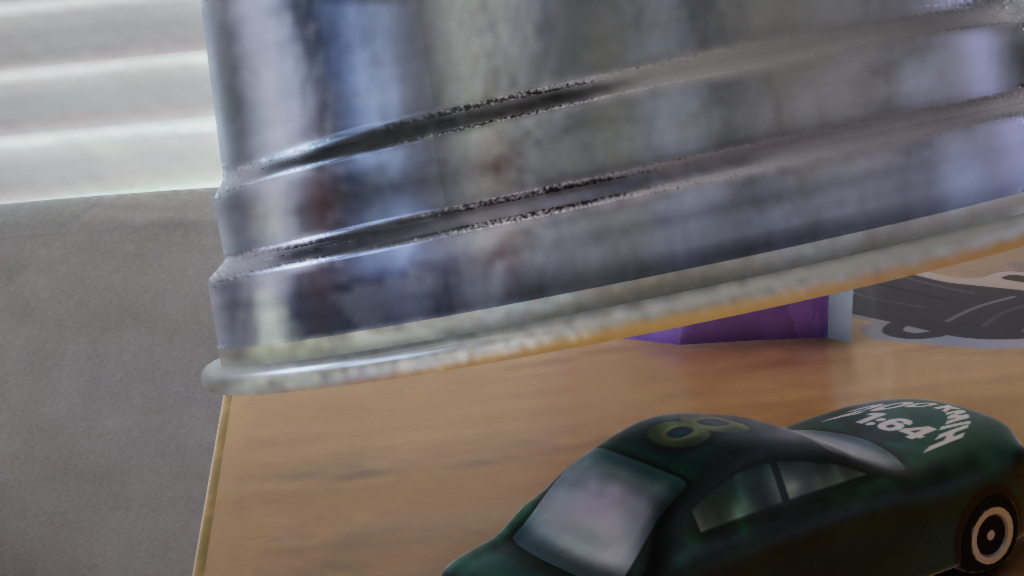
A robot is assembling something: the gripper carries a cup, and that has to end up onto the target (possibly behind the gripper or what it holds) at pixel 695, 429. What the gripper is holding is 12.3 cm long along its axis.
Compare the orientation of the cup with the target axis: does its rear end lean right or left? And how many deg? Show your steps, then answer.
Lower end at (657, 295)
30 mm back along its center line: (600, 13)
If it were straight, that would be at (636, 8)
The difference has a component of 36.9 px left
At about 9.76 px/mm, that's 36.9 / 9.76 = 3.8 mm
Its rear end leans asin(3.8 / 30) = 7° that way, so its lower end points right
So: Left, 7°
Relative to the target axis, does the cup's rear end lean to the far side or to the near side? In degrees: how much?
Far side, 11°
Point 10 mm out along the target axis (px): (689, 339)
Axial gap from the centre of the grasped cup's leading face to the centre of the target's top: 14.9 mm
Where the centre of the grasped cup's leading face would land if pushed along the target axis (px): (667, 428)
